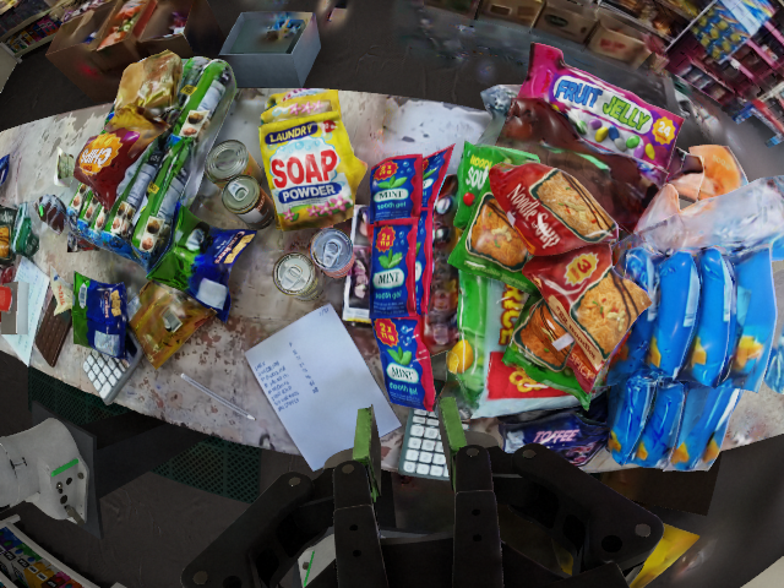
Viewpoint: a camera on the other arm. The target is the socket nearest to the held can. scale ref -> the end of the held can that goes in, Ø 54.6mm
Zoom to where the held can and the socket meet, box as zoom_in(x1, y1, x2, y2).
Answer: zoom_in(0, 230, 130, 360)
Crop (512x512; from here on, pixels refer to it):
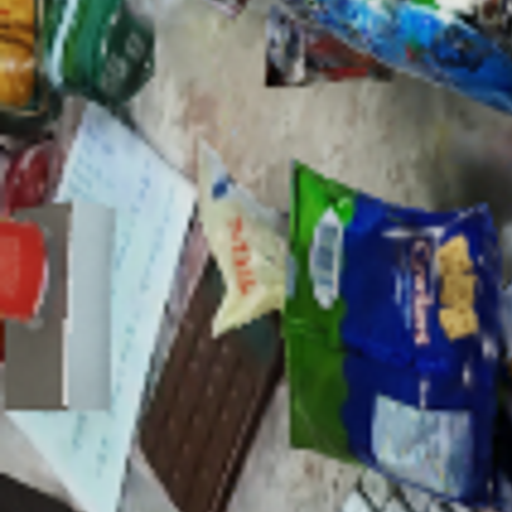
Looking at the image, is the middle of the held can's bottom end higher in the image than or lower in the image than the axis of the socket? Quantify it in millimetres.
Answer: Hard to tell from this view: somewhere between 8.0 mm higher and 3.0 mm lower. I'd look again from closer, or from another side.
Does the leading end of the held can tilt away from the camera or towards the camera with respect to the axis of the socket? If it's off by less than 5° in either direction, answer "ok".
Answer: ok
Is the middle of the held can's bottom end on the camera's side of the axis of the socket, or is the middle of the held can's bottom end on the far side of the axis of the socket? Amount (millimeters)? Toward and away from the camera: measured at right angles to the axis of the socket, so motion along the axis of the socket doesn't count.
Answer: Unclear from this view: somewhere between 16.0 mm to the camera's side and 10.0 mm to the far side. A closer look or another angle would help.
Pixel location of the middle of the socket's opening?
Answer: (36,277)
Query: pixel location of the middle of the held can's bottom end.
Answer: (28,271)
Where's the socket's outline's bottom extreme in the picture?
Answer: (32,329)
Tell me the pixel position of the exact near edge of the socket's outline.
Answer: (58,280)
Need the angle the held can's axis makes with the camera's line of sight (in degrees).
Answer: 62°
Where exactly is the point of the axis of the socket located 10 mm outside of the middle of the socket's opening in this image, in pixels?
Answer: (23,275)
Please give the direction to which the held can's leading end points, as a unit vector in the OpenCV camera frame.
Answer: [-0.01, 0.10, 0.99]
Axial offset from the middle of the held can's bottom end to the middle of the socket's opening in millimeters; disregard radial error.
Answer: Can't tell exactly at this size: roughly 0 to 31 mm. A closer look would help.
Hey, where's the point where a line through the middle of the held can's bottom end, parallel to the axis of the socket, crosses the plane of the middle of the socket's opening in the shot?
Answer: (35,272)
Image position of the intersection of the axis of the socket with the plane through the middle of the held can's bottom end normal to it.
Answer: (29,276)
